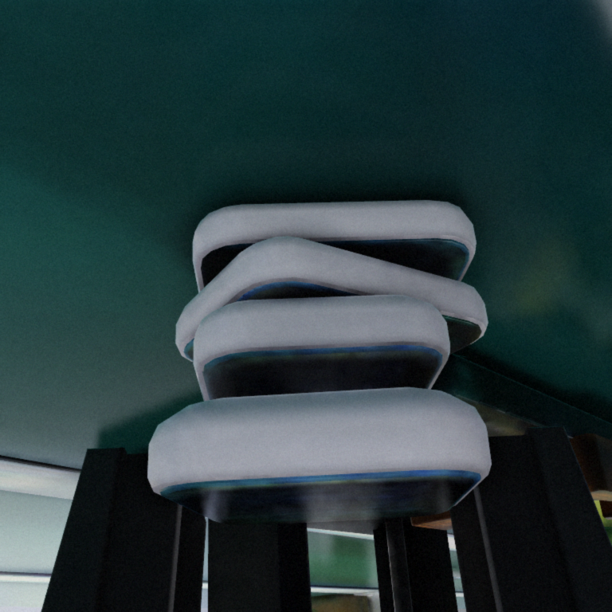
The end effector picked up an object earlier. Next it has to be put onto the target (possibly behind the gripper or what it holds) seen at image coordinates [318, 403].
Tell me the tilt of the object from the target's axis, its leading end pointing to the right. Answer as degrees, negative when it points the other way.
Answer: 1
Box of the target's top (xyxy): [196, 346, 450, 444]
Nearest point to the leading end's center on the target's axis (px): (322, 458)
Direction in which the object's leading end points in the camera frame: [-0.04, -0.93, 0.37]
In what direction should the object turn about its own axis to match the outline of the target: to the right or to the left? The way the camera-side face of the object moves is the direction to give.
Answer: Right
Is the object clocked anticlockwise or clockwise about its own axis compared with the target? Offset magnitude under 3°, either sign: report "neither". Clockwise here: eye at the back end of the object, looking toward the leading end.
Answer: Anticlockwise
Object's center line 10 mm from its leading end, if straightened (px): (327, 499)
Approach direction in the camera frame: [-0.06, -0.90, 0.43]
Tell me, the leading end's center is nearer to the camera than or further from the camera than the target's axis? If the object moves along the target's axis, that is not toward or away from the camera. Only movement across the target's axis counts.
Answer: Nearer
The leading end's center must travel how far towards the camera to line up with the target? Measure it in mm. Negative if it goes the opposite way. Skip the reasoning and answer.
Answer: -19.5
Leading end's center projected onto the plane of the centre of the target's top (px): (317, 360)
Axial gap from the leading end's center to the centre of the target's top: 9.0 mm
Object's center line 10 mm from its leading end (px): (325, 500)
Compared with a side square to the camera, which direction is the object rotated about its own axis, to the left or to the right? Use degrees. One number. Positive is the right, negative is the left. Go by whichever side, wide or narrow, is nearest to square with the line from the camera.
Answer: -2
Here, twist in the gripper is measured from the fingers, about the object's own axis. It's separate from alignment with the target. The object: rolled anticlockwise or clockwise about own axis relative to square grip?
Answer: Anticlockwise
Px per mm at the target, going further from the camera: 1.9
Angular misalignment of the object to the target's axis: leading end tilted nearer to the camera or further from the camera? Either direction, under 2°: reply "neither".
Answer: Nearer
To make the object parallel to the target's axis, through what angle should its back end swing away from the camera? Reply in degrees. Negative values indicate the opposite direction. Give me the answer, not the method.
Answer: -4
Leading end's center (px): (322, 423)
